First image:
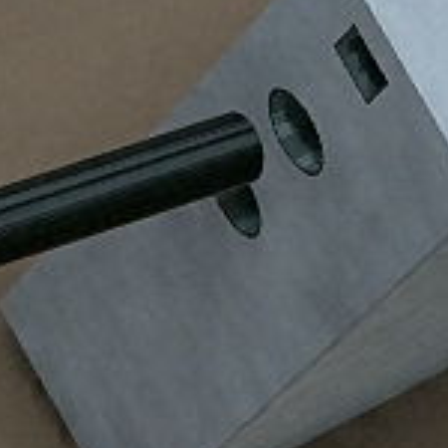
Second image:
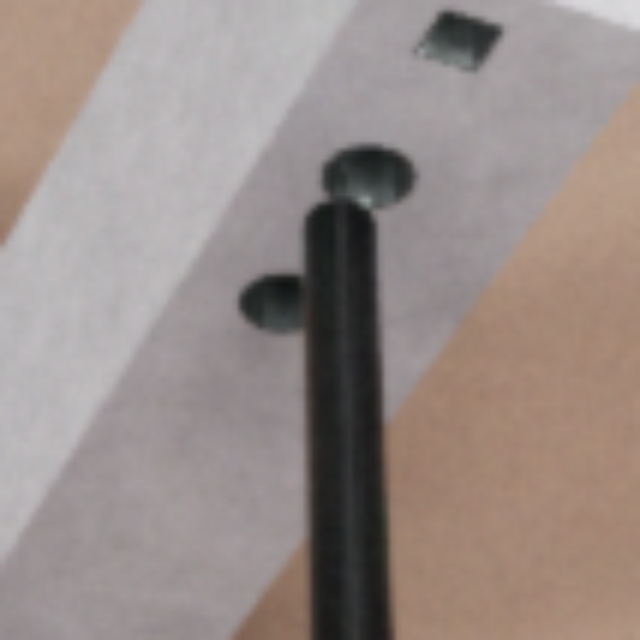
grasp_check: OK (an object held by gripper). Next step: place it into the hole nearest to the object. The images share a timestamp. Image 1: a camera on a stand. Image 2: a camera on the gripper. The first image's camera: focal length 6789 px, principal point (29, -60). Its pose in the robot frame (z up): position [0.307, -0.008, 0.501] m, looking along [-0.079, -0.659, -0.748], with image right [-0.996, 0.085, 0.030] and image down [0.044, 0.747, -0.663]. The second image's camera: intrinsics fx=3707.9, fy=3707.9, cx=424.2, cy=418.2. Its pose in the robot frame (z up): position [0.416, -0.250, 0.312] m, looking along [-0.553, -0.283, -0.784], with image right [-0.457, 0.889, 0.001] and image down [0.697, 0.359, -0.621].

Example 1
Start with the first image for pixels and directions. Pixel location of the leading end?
(240, 147)
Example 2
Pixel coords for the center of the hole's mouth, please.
(295, 131)
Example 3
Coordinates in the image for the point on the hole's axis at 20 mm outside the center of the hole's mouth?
(81, 238)
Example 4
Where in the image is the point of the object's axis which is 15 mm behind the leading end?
(87, 197)
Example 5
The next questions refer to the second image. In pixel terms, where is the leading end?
(339, 228)
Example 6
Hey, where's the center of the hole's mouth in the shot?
(368, 177)
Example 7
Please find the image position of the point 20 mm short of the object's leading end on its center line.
(343, 386)
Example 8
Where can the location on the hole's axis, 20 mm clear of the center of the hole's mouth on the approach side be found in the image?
(373, 377)
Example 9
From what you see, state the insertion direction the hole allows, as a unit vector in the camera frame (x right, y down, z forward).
[-0.03, -0.78, 0.62]
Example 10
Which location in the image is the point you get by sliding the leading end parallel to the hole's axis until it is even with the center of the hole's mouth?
(338, 195)
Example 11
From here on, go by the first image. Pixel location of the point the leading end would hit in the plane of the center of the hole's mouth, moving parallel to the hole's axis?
(277, 129)
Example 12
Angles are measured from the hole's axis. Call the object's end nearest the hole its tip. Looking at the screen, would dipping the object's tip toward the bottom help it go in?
No
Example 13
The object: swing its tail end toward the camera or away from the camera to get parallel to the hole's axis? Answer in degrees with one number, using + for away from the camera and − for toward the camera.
12
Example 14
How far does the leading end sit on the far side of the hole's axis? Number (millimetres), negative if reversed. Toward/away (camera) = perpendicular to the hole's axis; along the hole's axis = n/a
3.0
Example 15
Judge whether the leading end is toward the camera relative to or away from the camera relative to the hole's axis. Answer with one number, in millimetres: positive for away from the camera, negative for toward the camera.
3.0
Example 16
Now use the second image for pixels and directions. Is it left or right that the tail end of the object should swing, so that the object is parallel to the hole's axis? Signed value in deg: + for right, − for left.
-1
